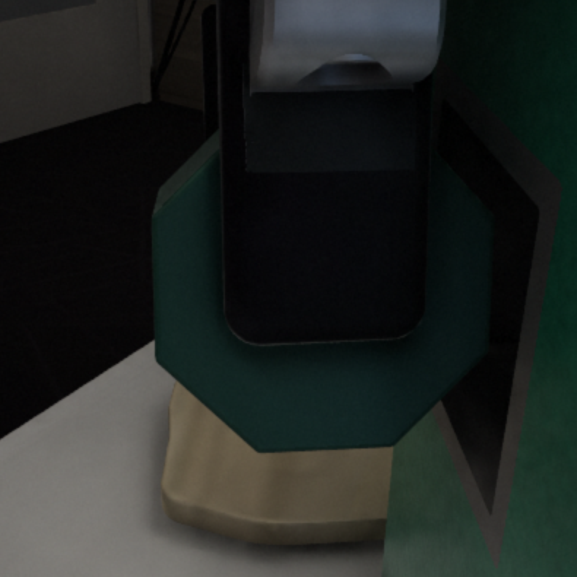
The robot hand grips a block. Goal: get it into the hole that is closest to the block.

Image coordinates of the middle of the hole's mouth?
(465, 292)

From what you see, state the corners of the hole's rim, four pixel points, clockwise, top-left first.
(442, 95), (540, 209), (491, 518), (417, 345)

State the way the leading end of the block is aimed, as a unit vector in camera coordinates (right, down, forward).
[0.98, -0.02, 0.18]

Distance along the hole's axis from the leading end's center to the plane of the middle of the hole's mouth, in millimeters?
1.2 mm

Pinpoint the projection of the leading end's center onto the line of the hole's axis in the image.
(456, 292)

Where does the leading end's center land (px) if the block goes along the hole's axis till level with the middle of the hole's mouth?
(454, 260)

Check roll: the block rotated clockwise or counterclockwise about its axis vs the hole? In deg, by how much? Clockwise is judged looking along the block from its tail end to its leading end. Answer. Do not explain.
Counterclockwise, 17°

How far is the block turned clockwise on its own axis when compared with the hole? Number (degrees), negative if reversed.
-17

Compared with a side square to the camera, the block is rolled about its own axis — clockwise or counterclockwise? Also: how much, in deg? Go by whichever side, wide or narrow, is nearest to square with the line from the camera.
Clockwise, 9°

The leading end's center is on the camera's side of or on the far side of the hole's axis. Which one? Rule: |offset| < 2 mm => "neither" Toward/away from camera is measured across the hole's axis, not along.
Far side

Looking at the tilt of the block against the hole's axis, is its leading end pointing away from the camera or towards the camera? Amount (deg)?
Away, 1°

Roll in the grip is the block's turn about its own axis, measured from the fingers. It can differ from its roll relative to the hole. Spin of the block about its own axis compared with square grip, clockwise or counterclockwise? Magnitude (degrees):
Counterclockwise, 2°
